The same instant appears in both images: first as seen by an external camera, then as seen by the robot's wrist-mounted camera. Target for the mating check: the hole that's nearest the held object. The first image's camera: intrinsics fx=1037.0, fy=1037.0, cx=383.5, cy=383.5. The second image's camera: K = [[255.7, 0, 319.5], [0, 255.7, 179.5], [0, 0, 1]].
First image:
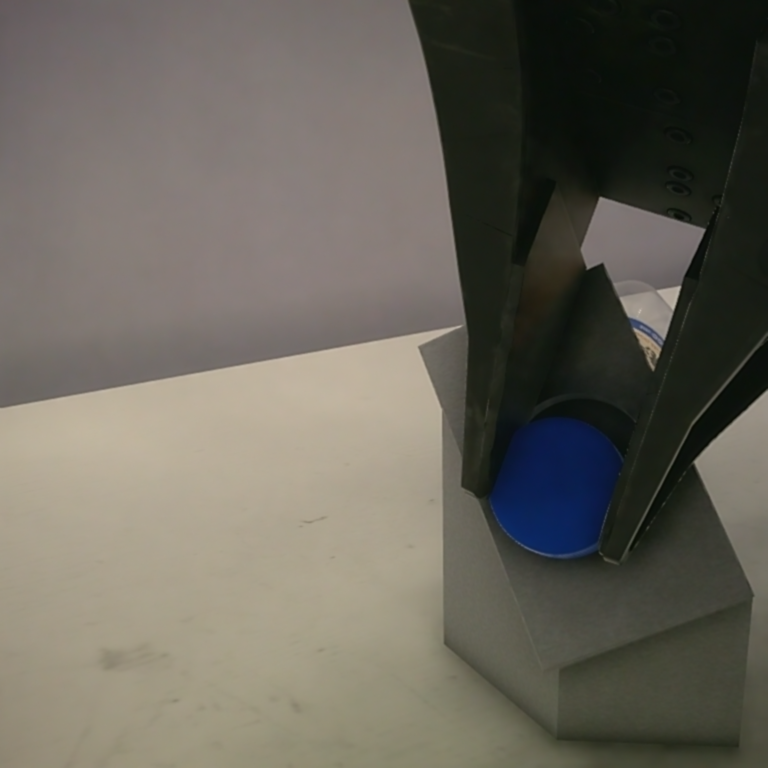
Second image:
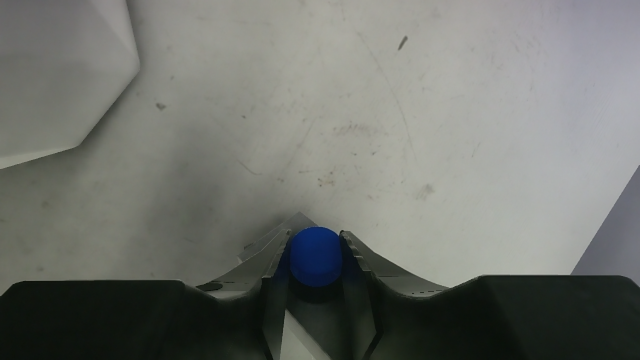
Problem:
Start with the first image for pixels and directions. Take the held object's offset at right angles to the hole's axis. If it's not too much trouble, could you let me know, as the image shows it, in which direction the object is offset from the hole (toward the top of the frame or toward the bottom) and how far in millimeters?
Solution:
Toward the bottom of the frame, 6 mm
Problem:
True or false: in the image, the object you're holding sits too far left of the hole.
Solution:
True
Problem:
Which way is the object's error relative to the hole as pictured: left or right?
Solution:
Left
